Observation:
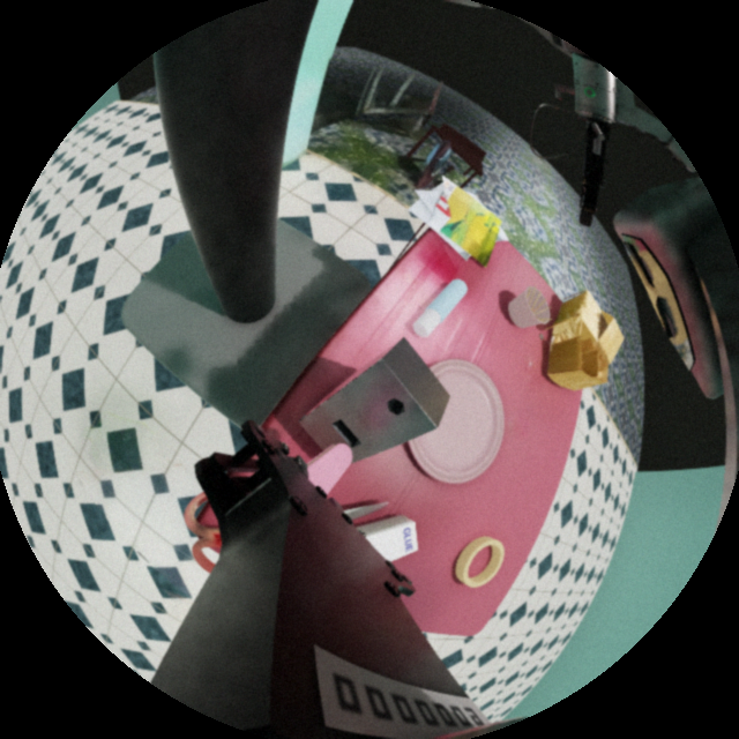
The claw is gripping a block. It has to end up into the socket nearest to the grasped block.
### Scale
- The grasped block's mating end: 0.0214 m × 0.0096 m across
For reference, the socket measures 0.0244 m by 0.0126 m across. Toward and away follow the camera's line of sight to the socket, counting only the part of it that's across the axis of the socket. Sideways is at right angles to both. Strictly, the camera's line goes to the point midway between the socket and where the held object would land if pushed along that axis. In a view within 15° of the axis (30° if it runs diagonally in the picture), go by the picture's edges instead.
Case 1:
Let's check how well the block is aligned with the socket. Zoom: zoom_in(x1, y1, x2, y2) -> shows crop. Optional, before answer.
zoom_in(260, 410, 390, 540)
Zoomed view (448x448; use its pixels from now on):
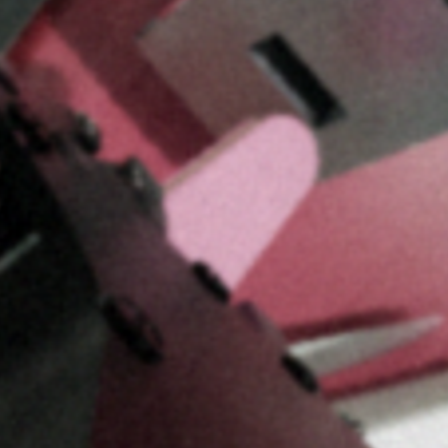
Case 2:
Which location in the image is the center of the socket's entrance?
[297, 82]
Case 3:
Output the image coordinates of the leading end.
[296, 135]
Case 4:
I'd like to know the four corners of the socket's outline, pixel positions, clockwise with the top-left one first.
[245, 50], [276, 30], [350, 115], [316, 130]
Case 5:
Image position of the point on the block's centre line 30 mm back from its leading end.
[204, 224]
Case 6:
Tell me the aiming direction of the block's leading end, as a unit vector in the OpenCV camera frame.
[0.50, -0.36, 0.78]
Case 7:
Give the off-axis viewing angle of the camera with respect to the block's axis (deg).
53°
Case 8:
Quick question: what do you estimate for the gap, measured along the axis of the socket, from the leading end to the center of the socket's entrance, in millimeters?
15 mm
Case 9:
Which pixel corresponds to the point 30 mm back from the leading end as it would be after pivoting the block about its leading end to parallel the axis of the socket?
[214, 234]
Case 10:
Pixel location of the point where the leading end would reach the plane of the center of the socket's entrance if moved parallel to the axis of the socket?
[330, 92]
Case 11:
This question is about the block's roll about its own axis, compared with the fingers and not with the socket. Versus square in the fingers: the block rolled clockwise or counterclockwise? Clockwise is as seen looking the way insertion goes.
Clockwise
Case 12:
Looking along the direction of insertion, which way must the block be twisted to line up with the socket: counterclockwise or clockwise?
counterclockwise
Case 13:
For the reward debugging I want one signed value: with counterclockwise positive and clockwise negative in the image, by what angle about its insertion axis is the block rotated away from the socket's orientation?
-9°
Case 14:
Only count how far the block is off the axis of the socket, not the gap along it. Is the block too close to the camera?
Yes.
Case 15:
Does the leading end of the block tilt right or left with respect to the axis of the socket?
Right
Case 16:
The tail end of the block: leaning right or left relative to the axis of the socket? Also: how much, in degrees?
Left, 5°
